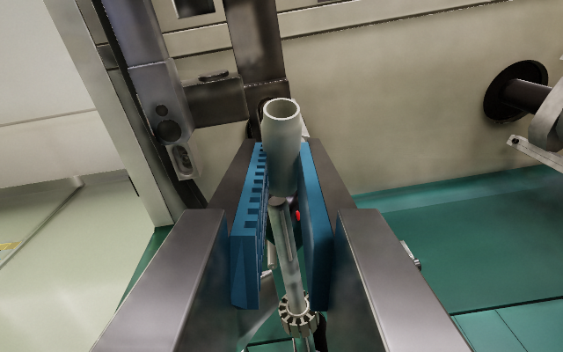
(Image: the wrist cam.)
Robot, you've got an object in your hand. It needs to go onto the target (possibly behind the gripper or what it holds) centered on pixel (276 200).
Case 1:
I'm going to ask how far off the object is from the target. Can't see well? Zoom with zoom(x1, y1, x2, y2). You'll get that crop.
zoom(200, 80, 340, 220)
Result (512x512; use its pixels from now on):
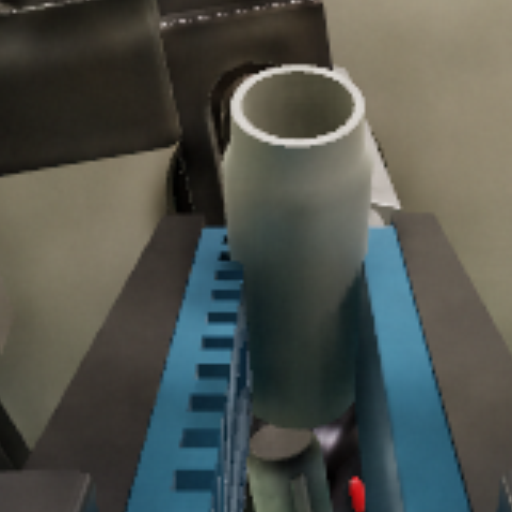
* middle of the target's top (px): (280, 439)
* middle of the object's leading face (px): (298, 384)
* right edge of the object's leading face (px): (357, 377)
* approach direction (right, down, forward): [0.15, 0.85, 0.50]
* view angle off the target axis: 55°
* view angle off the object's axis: 39°
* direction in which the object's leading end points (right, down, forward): [0.00, 0.65, 0.76]
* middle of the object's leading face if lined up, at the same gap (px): (270, 390)
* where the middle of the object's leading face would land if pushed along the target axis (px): (307, 434)
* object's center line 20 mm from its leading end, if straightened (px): (261, 178)
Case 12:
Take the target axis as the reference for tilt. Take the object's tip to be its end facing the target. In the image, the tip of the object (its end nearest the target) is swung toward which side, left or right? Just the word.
left
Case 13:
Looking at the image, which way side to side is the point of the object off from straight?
Left
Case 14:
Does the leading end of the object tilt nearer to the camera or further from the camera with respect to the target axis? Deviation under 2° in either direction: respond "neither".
further
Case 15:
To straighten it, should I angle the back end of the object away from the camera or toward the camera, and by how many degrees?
Away from the camera, 20 degrees
